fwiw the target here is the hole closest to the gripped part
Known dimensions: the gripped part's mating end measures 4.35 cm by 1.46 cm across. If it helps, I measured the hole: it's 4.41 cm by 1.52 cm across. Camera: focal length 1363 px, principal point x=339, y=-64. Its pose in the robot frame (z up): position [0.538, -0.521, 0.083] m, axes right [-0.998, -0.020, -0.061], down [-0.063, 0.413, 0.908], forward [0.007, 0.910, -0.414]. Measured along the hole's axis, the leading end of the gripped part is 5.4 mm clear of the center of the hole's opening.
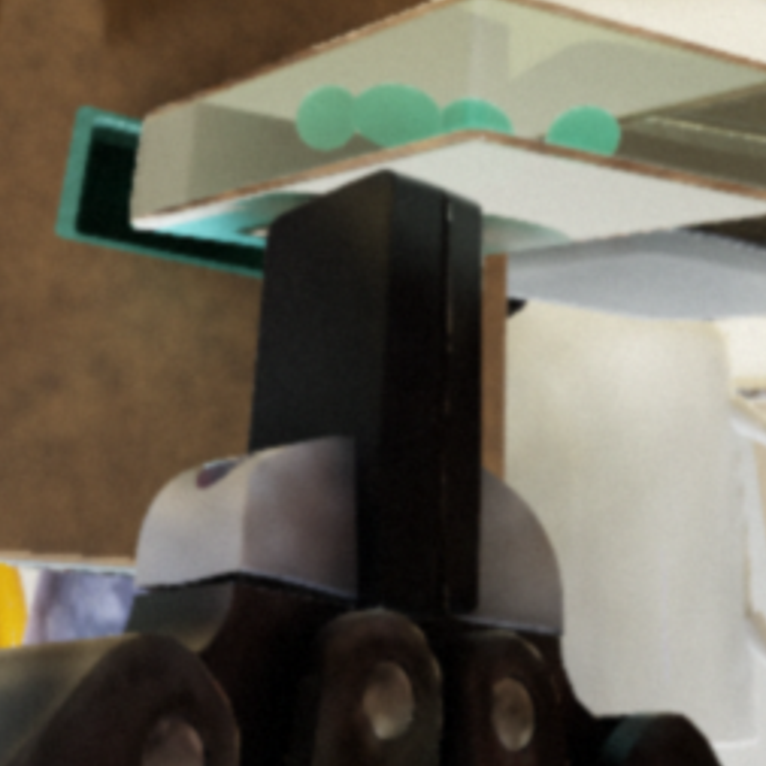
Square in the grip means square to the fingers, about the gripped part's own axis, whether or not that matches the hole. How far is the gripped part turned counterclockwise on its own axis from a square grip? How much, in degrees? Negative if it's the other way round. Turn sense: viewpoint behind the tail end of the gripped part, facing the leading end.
8
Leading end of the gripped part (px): x=278, y=193
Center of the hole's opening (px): x=228, y=206
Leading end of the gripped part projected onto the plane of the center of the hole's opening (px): x=255, y=199

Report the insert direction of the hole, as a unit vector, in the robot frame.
[0.60, 0.80, 0.00]
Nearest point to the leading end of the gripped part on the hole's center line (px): x=251, y=200
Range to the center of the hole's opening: 18.7 cm

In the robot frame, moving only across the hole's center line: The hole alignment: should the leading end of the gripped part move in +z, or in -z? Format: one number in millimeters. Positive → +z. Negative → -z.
1.8
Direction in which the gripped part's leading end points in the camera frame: [-0.54, 0.28, 0.79]

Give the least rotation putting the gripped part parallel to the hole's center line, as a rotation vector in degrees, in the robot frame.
[2, -1, -5]

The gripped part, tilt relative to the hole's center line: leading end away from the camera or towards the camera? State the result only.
Away

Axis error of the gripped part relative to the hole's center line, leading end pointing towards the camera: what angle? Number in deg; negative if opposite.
-6
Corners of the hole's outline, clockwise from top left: x=90, y=113, x=359, y=183, x=353, y=290, x=73, y=232

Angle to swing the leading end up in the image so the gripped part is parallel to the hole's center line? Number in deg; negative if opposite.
0

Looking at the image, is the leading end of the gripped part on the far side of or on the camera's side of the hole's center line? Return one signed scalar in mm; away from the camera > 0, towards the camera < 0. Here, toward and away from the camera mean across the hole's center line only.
4.6

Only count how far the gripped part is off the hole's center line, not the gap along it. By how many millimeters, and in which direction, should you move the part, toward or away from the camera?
4.6 mm toward the camera
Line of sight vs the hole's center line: 35°

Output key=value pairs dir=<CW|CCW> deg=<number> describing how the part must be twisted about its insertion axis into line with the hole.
dir=CW deg=2
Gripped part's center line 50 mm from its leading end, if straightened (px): x=552, y=121
